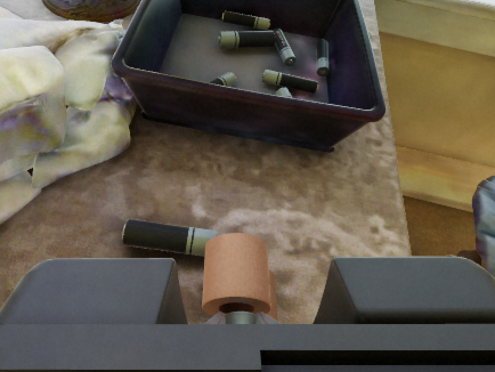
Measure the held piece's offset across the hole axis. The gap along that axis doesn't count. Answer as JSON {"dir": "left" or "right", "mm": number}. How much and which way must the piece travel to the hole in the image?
{"dir": "left", "mm": 2}
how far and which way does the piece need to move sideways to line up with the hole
2 mm left
